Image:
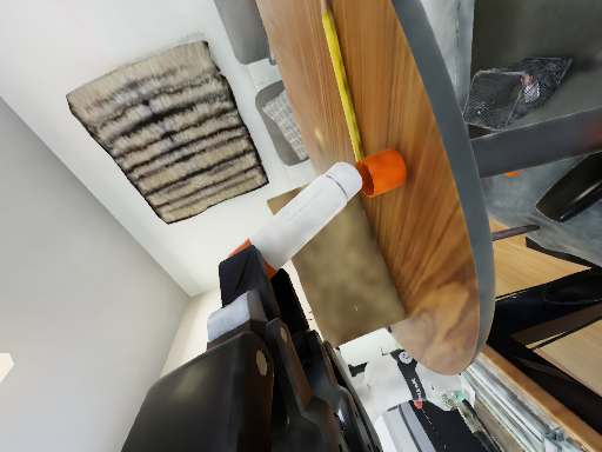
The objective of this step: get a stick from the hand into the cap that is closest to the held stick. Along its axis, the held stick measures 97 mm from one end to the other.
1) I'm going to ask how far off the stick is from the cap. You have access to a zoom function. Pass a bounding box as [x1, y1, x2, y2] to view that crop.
[170, 100, 390, 320]
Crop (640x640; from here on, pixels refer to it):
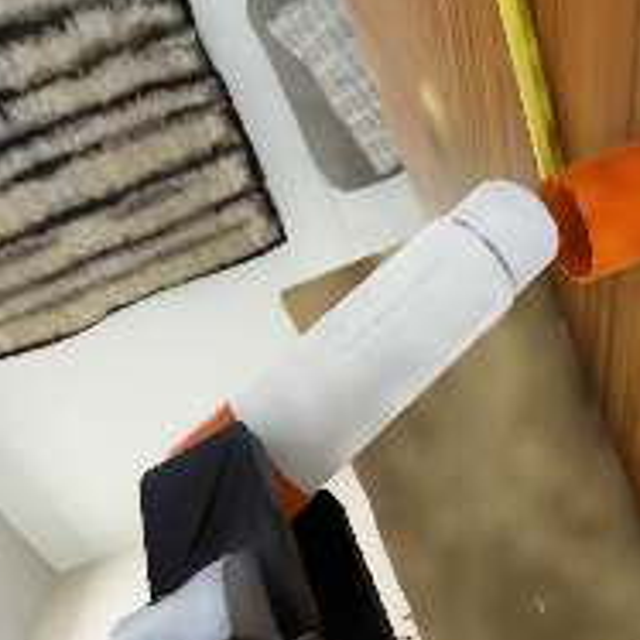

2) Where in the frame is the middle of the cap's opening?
(565, 229)

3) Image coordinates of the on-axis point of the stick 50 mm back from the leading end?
(374, 357)

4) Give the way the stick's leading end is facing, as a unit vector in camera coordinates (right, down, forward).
[0.71, -0.68, 0.16]

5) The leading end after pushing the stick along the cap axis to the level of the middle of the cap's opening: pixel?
(557, 202)

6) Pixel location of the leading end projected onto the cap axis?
(531, 243)

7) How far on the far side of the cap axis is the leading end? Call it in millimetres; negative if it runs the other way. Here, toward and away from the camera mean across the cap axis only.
-0.6

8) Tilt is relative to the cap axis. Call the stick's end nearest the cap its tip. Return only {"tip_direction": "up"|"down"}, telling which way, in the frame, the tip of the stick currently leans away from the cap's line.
{"tip_direction": "up"}

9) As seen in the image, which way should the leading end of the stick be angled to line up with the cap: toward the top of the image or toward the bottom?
bottom

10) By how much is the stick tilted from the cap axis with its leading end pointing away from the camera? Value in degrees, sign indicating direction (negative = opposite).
+13
